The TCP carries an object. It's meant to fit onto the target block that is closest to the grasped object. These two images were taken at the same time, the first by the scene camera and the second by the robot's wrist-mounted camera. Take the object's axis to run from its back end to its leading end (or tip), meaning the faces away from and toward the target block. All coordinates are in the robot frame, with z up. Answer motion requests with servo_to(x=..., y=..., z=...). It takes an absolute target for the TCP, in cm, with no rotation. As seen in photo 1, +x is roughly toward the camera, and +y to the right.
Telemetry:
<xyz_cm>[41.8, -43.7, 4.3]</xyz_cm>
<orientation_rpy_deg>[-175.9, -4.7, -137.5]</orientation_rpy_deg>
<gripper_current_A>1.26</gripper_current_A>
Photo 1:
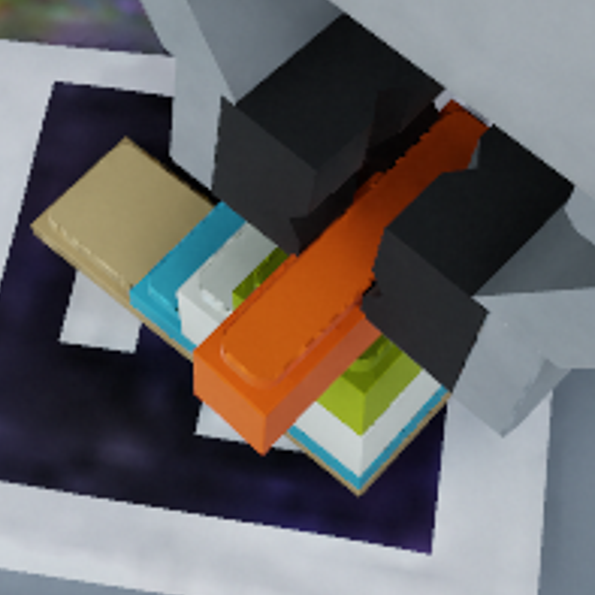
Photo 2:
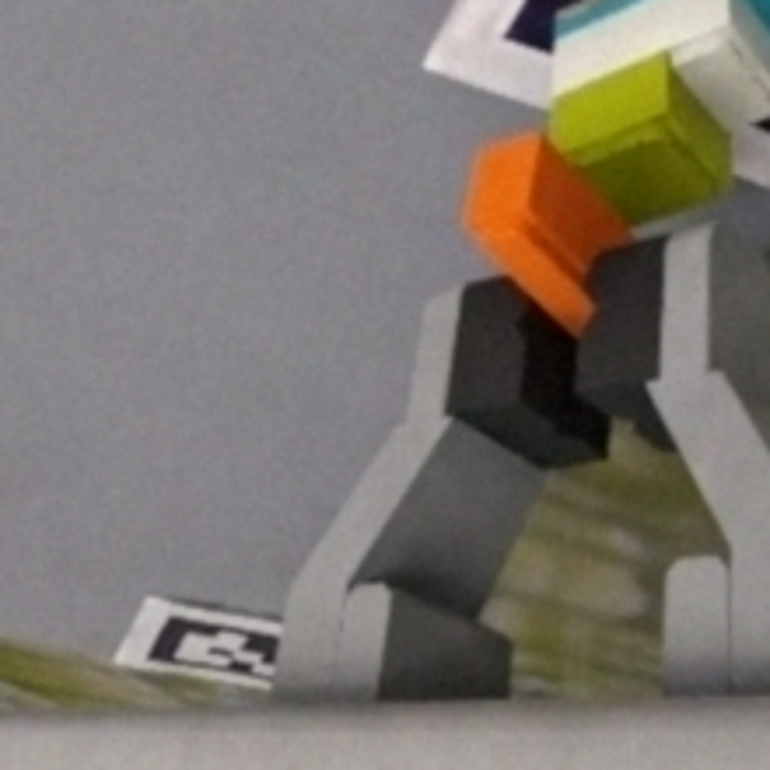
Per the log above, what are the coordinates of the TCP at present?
[41.8, -43.7, 4.3]

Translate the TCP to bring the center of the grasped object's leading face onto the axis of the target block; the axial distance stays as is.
servo_to(x=41.2, y=-43.6, z=4.3)

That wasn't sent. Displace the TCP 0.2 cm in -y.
servo_to(x=41.8, y=-43.9, z=4.3)
